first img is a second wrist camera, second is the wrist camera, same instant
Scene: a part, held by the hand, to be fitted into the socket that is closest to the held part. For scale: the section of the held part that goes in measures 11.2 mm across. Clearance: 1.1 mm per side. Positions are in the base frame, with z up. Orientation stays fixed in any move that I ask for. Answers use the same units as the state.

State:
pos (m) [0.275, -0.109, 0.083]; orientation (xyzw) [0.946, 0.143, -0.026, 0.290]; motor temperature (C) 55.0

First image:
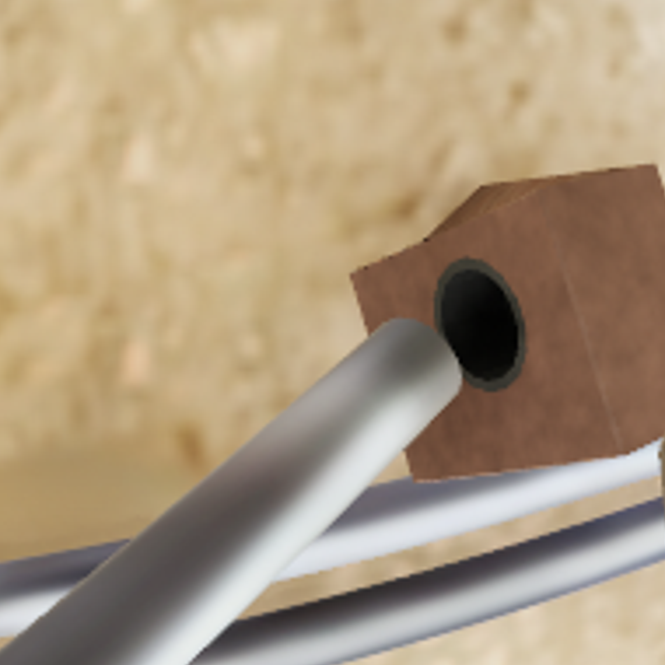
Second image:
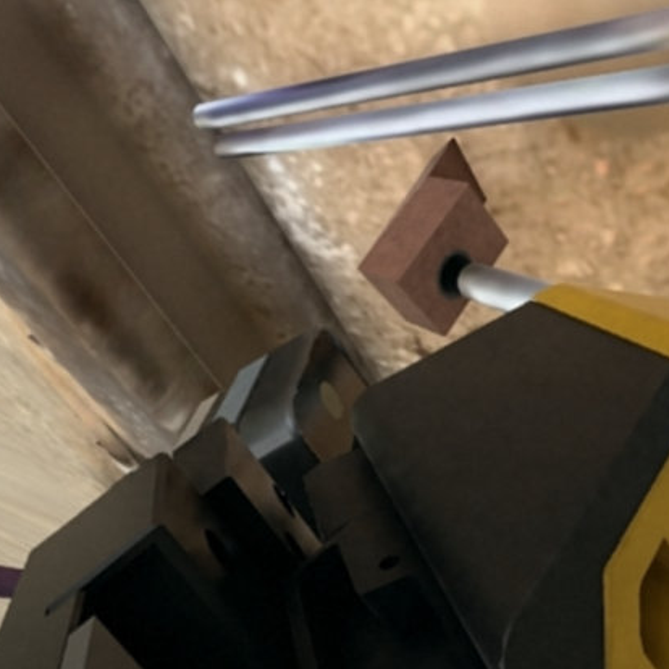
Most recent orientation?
[0.946, 0.143, -0.026, 0.290]
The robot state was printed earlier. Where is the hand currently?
[0.275, -0.109, 0.083]
